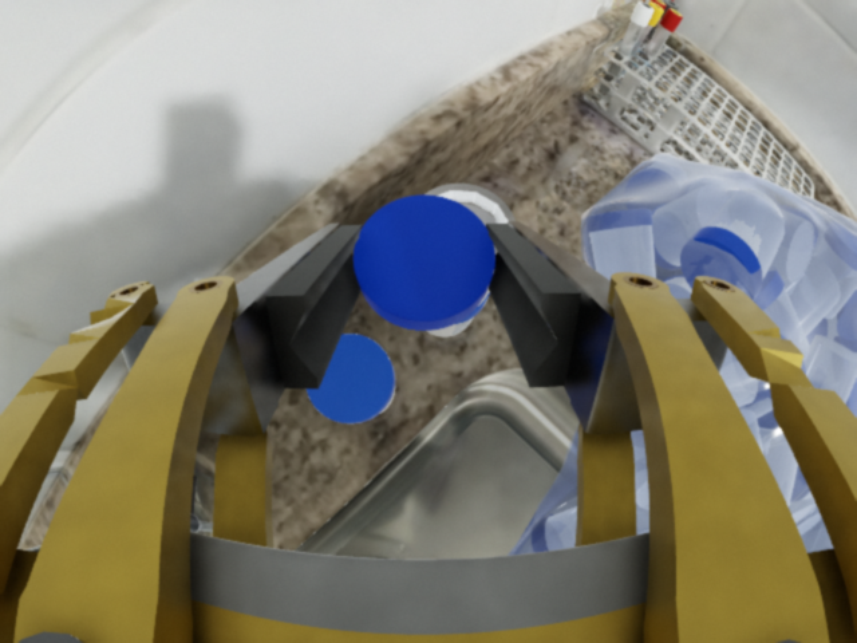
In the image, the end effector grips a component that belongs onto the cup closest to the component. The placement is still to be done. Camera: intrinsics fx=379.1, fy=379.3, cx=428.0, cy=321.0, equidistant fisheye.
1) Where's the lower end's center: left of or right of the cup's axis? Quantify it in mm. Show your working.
Lower end at (424, 265), cup at (462, 231)
Gap along the axis ≈ 12.8 mm
Pushed straight on, it lands at (424, 279)
Its miss has a component of 32.5 px left
Scale that way ≈ 2.63 px/mm
Offset = 32.5 / 2.63 = 12.4 mm
Answer: left, 12.4 mm

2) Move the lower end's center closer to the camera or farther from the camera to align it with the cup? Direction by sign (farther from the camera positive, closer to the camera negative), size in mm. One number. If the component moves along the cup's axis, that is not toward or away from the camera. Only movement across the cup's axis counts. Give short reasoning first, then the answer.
Lower end at (424, 265), cup at (462, 231)
Gap along the axis ≈ 12.8 mm
Pushed straight on, it lands at (424, 279)
Its miss has a component of 52.8 px closer to the camera
Scale that way ≈ 2.37 px/mm
Offset = 52.8 / 2.37 = 22.3 mm
Answer: 22.3
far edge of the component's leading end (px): (432, 210)
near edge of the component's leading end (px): (415, 330)
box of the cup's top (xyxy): [412, 190, 511, 277]
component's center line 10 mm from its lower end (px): (424, 252)
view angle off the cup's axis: 29°
